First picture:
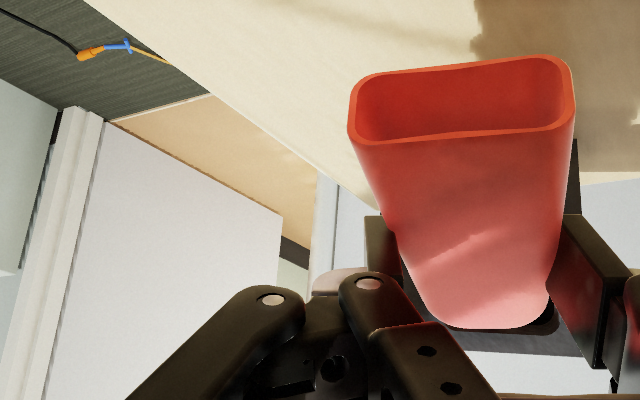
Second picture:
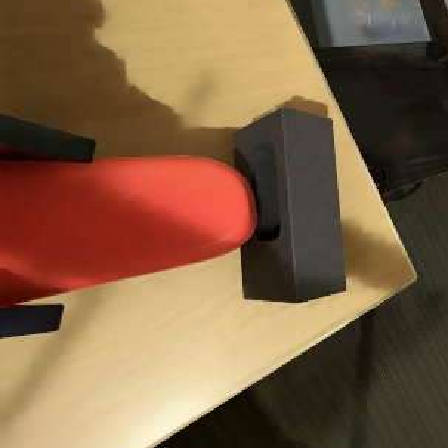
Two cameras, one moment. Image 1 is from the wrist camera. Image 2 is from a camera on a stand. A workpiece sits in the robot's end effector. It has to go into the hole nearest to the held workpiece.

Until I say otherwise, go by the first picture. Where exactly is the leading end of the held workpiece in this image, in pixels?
(487, 308)
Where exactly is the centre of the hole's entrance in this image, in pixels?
(499, 303)
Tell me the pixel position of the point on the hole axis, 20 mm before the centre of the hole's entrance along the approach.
(504, 316)
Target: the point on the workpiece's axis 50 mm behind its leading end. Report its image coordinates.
(475, 235)
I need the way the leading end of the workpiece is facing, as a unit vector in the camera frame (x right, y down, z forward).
[0.27, 0.52, 0.81]
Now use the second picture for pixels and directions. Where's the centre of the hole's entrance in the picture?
(264, 191)
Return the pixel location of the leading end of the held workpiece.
(252, 202)
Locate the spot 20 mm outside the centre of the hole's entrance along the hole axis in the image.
(199, 189)
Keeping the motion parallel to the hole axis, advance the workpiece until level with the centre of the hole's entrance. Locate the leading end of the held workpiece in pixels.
(266, 202)
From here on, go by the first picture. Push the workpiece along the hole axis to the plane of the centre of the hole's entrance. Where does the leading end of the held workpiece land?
(486, 305)
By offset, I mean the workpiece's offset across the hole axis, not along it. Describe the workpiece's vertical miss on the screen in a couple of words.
Too far down
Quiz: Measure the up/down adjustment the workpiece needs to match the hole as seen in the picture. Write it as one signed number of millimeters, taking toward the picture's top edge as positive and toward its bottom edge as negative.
+0.8 mm
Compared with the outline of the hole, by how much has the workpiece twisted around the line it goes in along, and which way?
Anticlockwise, 3°.
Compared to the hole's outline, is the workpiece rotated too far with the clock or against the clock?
against
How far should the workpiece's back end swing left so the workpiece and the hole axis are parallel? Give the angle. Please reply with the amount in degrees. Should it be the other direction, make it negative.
-6
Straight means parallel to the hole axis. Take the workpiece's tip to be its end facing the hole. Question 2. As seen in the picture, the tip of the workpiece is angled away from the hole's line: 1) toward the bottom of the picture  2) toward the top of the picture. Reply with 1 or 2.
1
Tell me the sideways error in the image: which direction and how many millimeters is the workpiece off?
Left, 4.2 mm
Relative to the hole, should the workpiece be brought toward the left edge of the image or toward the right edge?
It should be brought toward the right edge.
